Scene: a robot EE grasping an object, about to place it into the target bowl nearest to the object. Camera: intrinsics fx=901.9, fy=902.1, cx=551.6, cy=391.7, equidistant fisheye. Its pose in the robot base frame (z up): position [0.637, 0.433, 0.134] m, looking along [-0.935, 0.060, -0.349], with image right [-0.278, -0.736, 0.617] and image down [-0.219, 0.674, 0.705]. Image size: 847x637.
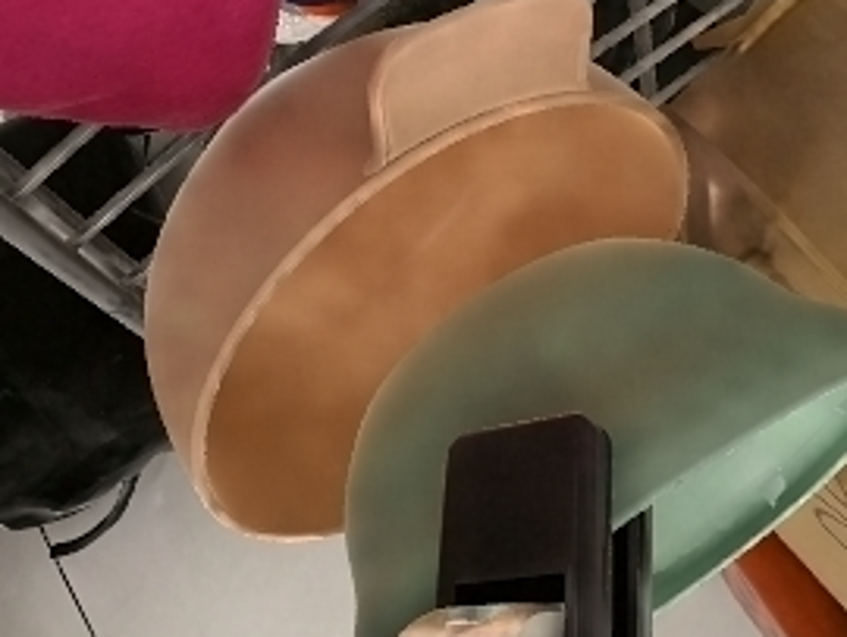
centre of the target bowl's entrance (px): [467, 346]
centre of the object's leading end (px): [521, 369]
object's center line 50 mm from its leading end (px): [659, 566]
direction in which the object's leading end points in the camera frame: [-0.54, -0.76, 0.36]
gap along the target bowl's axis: 6.7 mm
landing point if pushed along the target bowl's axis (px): [502, 347]
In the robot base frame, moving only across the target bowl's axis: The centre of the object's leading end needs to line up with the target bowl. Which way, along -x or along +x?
+x
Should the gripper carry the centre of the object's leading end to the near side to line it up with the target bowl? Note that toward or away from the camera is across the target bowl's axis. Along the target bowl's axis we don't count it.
yes
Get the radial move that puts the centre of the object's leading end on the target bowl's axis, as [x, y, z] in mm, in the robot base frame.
[11.9, 4.3, 0.0]
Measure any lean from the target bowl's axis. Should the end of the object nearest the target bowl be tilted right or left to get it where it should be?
left
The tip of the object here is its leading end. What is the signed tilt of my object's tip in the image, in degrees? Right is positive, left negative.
6°
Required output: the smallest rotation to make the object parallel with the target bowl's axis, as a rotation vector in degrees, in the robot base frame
[5, -1, 0]
